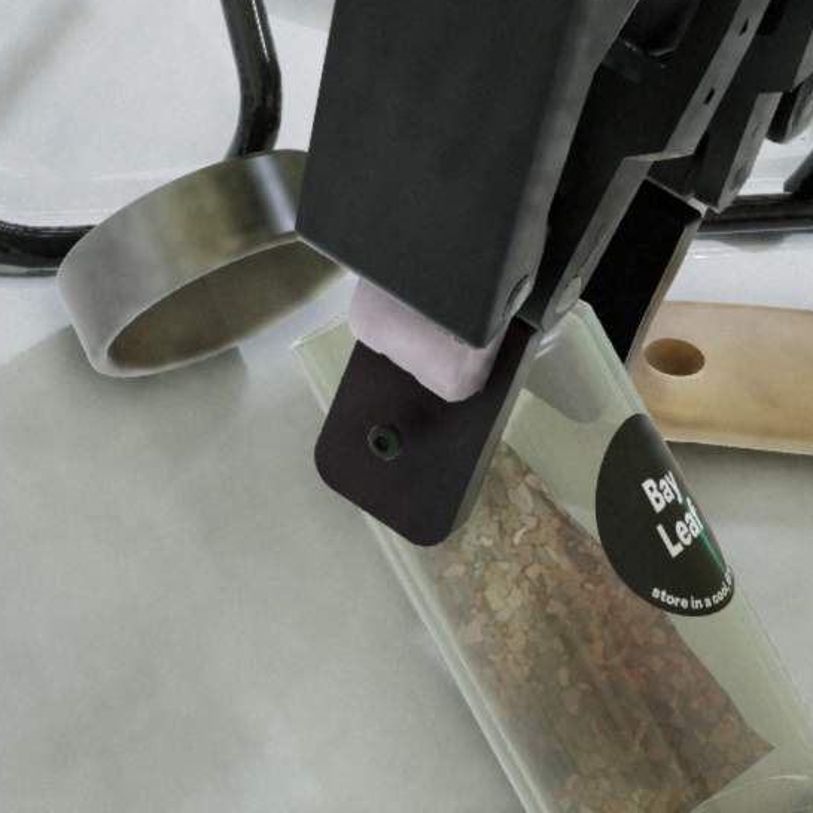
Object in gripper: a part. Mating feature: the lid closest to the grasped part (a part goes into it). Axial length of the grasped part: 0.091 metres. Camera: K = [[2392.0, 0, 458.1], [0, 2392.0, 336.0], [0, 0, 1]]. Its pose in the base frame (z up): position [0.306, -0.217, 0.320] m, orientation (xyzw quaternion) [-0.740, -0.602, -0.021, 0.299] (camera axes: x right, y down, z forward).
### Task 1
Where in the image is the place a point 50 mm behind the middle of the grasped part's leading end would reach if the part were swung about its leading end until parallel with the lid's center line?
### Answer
(565, 600)
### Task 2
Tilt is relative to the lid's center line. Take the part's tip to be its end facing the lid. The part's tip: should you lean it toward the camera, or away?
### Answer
away
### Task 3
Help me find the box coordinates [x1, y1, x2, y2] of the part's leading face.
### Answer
[288, 217, 524, 347]
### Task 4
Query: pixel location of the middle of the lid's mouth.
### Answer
(230, 306)
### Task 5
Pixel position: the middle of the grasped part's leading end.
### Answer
(406, 282)
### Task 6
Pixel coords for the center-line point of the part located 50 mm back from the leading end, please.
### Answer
(575, 590)
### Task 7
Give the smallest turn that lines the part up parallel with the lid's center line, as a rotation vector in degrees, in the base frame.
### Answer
[3, -13, -11]
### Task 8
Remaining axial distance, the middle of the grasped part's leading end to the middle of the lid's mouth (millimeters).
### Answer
11.3 mm
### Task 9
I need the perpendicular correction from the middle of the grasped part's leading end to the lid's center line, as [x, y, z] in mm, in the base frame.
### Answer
[2.9, -15.2, -21.7]
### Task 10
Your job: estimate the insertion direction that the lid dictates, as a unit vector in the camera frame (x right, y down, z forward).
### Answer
[-0.44, -0.87, 0.23]
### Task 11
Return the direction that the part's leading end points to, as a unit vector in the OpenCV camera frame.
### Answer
[-0.48, -0.87, -0.07]
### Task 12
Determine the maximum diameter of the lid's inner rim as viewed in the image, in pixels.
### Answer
265 px
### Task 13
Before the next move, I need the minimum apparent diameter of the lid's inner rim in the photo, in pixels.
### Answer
74 px
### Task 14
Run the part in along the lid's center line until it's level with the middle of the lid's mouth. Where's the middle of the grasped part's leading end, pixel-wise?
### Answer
(372, 213)
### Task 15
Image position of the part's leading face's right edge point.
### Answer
(524, 217)
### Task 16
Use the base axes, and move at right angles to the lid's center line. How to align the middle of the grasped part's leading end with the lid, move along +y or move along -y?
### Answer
-y
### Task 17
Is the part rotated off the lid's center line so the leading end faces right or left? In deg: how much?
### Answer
Left, 3°
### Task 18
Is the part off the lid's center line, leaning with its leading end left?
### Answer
Yes
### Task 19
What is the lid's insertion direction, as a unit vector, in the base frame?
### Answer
[-0.98, -0.20, 0.00]
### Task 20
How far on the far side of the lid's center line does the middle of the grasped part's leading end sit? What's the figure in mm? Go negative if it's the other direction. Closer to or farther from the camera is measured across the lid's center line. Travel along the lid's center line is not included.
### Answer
-11.1
